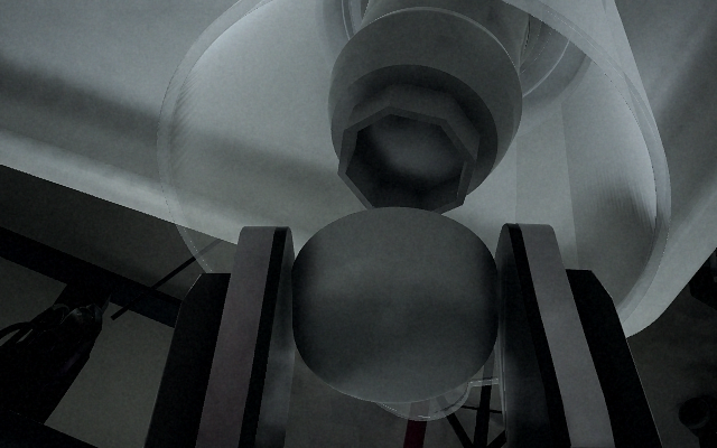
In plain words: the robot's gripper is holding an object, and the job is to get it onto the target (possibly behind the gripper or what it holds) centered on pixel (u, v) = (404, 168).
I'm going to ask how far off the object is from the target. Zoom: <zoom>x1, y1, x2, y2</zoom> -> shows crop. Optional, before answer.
<zoom>220, 0, 590, 370</zoom>
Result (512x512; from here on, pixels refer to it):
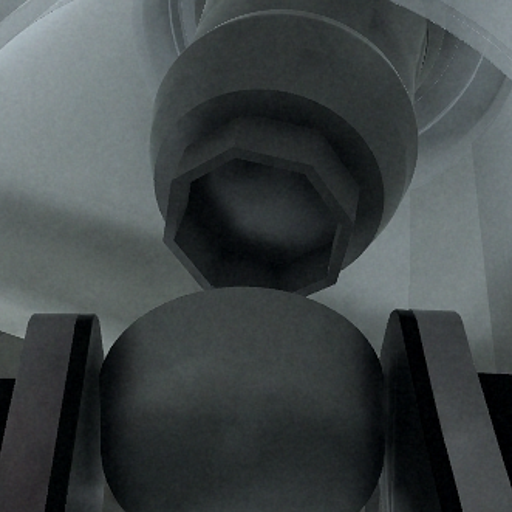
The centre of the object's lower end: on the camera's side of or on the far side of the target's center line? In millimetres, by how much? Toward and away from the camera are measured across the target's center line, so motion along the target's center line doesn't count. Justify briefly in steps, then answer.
Leading end at (240, 399), target at (255, 232)
Gap along the axis ≈ 25.9 mm
Pushed straight on, it lands at (276, 257)
Its miss has a component of 18.5 px away from the camera
Scale that way ≈ 6.26 px/mm
Offset = 18.5 / 6.26 = 3.0 mm
Answer: 3.0 mm to the far side
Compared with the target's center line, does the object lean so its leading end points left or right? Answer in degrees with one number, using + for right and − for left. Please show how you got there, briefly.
Leading end at (240, 399)
10 mm back along its center line: (242, 469)
If it were straight, that would be at (222, 468)
The difference has a component of 19.2 px right
At about 9.92 px/mm, that's 19.2 / 9.92 = 1.9 mm
Its back end leans asin(1.9 / 10) = 11° that way, so its leading end points left
Answer: -11
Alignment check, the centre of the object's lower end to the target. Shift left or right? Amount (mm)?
3.4 mm left
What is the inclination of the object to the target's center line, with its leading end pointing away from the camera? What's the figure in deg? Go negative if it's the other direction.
3
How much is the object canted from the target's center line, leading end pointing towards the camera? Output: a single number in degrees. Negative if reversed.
-3
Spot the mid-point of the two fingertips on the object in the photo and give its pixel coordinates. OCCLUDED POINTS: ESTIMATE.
(240, 353)
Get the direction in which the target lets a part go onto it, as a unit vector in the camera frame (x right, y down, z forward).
[0.22, -0.64, 0.74]
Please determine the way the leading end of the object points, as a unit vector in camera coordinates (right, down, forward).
[0.02, -0.64, 0.77]
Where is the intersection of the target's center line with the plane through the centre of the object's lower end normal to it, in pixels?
(214, 372)
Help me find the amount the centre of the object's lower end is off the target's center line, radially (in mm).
4.5
